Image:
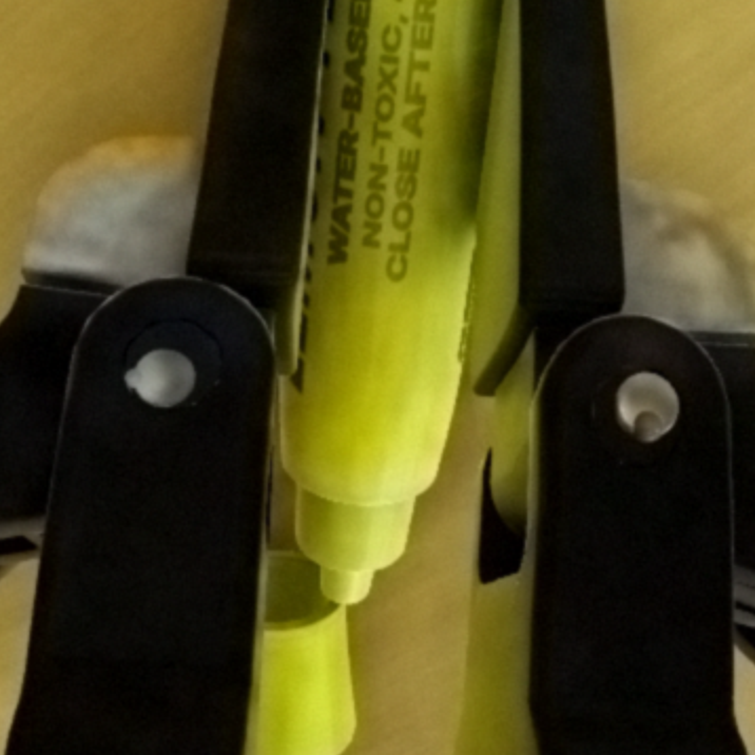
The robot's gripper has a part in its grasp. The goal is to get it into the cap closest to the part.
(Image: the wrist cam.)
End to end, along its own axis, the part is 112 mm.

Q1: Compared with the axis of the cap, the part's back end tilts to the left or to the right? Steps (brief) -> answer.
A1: Leading end at x=343, y=602
50 mm back along its center line: x=390, y=176
If it were straight, that would be at x=349, y=168
The difference has a component of 39.8 px to the right
At about 10.81 px/mm, that's 39.8 / 10.81 = 3.7 mm
Its back end leans asin(3.7 / 50) = 4° that way, so its leading end points to the left
=> Right
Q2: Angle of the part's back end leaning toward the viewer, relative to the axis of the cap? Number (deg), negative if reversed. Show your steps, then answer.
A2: Leading end at x=343, y=602
50 mm back along its center line: x=390, y=176
If it were straight, that would be at x=349, y=168
The difference has a component of 6.2 px toward the viewer
At about 2.88 px/mm, that's 6.2 / 2.88 = 2.2 mm
Its back end leans asin(2.2 / 50) = 3° that way, so its leading end points away from the viewer
=> 3
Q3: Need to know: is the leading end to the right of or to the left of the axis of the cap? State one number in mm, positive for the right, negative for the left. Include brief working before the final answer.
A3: Leading end at x=343, y=602, cap at x=276, y=587
Gap along the axis ≈ 0.6 mm
Pushed straight in, it lands at x=342, y=606
Its miss has a component of 66.2 px to the right
Scale that way ≈ 8.92 px/mm
Offset = 66.2 / 8.92 = 7.4 mm
=> 7.4
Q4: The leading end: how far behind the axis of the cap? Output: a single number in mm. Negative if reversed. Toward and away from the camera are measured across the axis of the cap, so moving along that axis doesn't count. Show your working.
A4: Leading end at x=343, y=602, cap at x=276, y=587
Gap along the axis ≈ 0.6 mm
Pushed straight in, it lands at x=342, y=606
Its miss has a component of 18.8 px toward the viewer
Scale that way ≈ 5.27 px/mm
Offset = 18.8 / 5.27 = 3.6 mm
=> -3.6
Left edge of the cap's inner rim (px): x=220, y=586
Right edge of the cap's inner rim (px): x=333, y=588
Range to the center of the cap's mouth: 12.7 cm
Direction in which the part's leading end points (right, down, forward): [-0.09, 0.96, 0.26]
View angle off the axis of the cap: 53 degrees
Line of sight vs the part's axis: 50 degrees
